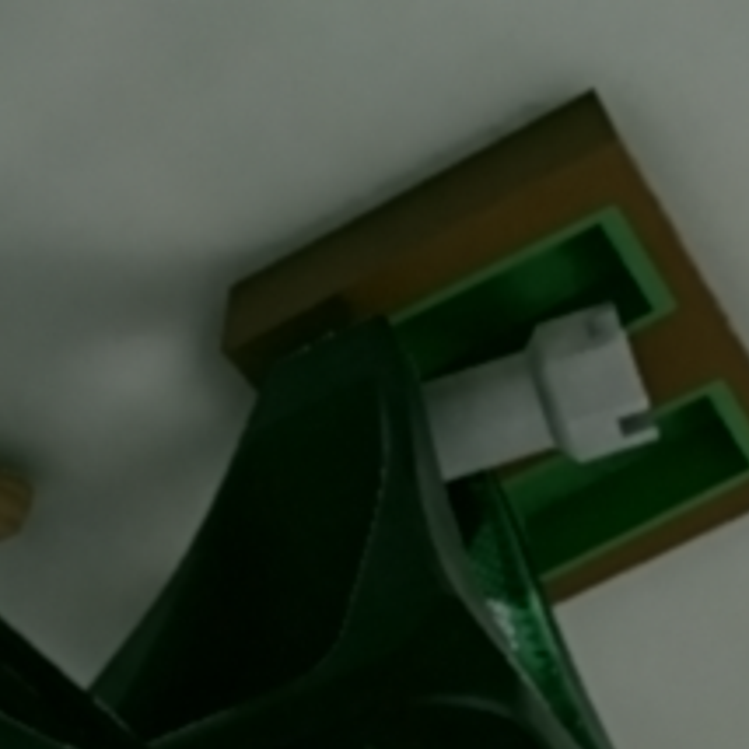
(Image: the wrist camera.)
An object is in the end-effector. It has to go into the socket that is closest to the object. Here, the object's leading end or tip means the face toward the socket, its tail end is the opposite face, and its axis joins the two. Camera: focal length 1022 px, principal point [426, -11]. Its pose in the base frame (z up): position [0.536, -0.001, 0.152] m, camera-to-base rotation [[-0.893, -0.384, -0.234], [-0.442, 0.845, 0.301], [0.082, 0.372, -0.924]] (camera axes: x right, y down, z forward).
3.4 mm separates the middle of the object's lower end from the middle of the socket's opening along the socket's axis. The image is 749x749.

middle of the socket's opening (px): [505, 331]
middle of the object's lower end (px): [484, 360]
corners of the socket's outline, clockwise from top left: [350, 347], [596, 217], [657, 314], [421, 435]
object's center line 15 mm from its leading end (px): [498, 432]
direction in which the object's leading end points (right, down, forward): [-0.09, -0.39, 0.92]
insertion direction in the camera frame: [-0.08, -0.37, 0.92]
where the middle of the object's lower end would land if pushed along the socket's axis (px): [481, 345]
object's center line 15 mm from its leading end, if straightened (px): [497, 430]
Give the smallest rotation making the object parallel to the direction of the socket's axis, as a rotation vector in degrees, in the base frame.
[1, 1, 0]
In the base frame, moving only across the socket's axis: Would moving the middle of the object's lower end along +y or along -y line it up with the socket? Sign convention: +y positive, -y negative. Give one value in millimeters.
-4.2
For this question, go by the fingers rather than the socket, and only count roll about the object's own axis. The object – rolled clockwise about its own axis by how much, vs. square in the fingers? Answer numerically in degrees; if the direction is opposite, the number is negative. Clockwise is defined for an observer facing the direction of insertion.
10
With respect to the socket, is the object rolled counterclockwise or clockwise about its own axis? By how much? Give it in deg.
12° clockwise
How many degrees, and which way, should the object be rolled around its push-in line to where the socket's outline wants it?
12° counterclockwise.
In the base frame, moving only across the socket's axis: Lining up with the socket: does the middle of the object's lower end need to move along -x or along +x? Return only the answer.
-x
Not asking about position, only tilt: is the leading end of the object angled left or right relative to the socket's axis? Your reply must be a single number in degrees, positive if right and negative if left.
0
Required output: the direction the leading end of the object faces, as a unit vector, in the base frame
[0.02, -0.02, -1.00]
